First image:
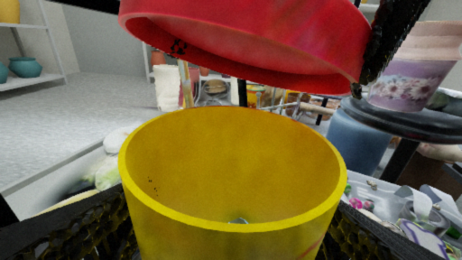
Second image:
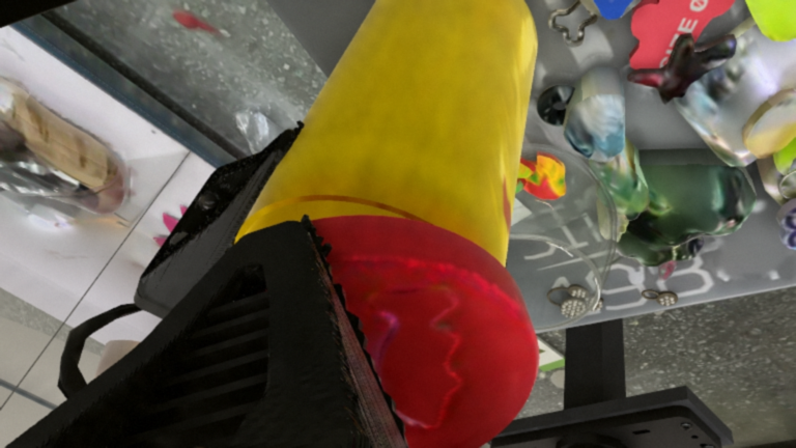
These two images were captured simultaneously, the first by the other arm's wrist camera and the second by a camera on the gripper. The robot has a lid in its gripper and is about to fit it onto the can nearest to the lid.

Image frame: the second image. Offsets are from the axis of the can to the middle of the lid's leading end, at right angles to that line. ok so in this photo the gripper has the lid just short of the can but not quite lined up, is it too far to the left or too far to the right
too far to the right

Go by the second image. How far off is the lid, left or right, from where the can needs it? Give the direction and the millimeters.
4 mm right

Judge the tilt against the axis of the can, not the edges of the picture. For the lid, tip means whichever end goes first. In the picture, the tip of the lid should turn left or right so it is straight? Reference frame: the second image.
right

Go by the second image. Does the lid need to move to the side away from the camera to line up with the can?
Yes

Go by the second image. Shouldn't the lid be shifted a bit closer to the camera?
No

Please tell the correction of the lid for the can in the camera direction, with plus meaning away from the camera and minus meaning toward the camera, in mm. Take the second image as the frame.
+14 mm

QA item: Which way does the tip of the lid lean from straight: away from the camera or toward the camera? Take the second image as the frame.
The tip leans 11.9° away from the camera.
